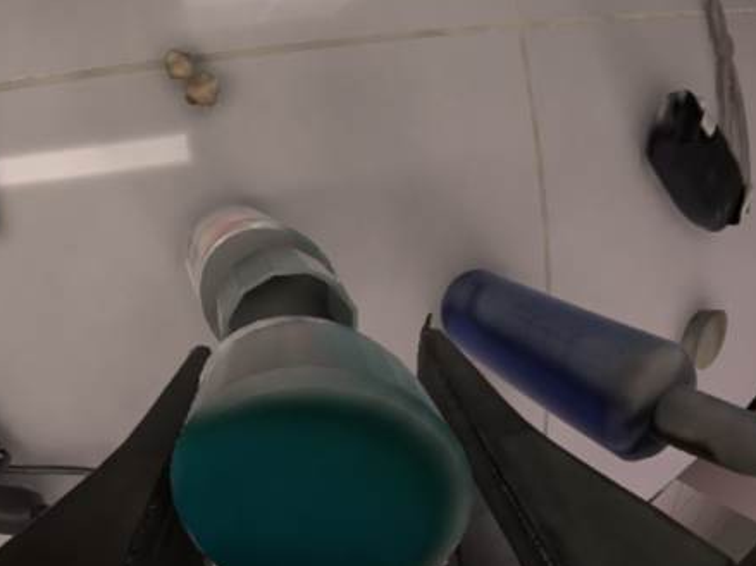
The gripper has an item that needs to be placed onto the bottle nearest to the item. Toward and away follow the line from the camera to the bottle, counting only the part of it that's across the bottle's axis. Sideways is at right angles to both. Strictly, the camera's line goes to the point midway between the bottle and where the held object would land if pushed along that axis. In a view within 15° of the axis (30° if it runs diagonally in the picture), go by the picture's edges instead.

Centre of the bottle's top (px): (292, 332)
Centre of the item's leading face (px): (313, 434)
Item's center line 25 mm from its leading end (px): (308, 531)
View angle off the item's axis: 30.0°

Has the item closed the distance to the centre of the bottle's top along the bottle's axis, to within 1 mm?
No
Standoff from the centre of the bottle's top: 33 mm
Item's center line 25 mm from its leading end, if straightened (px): (365, 539)
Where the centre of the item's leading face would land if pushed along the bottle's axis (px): (277, 352)

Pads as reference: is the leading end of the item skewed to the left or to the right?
Right

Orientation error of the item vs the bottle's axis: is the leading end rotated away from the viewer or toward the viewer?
Away

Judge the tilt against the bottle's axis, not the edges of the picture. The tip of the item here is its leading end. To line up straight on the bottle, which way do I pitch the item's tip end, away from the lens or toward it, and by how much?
Toward the lens, 11.4°

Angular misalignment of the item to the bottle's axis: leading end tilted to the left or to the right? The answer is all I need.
Right

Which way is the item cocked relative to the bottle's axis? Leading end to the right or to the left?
Right

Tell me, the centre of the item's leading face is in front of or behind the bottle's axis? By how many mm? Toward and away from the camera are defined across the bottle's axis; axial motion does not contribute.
Behind, 3 mm

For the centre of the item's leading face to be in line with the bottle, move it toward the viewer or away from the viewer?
Toward
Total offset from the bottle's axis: 6 mm
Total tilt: 16.4°
